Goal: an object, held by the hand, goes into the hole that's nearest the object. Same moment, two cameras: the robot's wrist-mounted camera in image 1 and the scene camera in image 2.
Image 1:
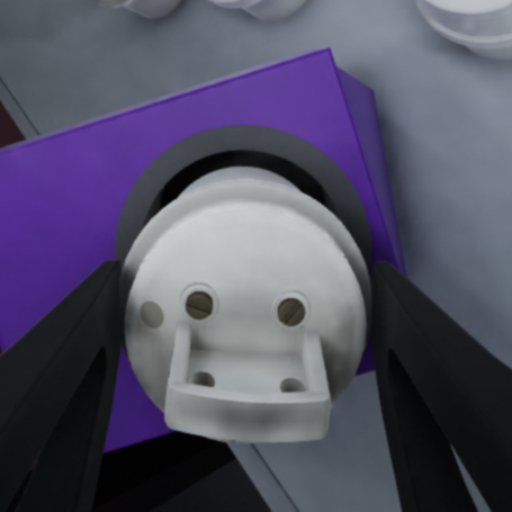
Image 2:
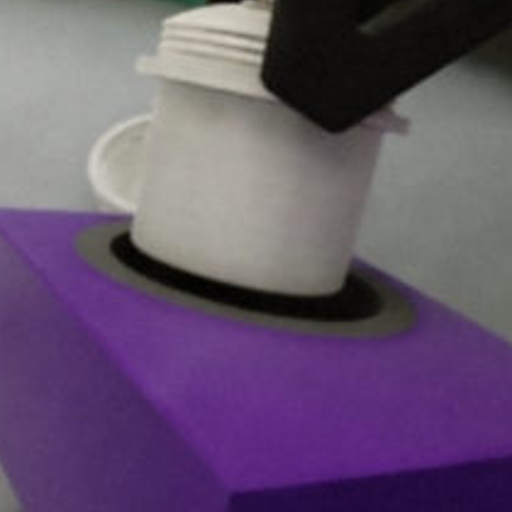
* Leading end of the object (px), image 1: (241, 244)
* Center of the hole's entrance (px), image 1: (242, 252)
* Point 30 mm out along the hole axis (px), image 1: (242, 308)
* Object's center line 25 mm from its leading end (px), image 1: (243, 290)
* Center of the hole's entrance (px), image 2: (248, 268)
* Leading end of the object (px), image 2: (236, 260)
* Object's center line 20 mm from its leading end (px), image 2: (260, 155)
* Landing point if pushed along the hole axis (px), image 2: (235, 266)
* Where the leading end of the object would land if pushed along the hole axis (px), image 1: (241, 242)

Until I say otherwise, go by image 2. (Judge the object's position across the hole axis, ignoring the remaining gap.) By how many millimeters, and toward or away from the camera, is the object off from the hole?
1.0 mm toward the camera.

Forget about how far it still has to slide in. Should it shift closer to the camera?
No

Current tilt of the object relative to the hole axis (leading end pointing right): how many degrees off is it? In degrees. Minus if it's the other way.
-1

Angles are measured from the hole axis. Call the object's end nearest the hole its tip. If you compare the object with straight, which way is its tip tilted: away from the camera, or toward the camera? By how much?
Toward the camera, 2 degrees

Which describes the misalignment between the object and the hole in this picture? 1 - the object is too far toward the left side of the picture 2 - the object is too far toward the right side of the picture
1

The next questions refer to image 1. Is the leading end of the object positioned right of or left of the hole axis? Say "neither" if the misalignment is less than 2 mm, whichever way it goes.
neither
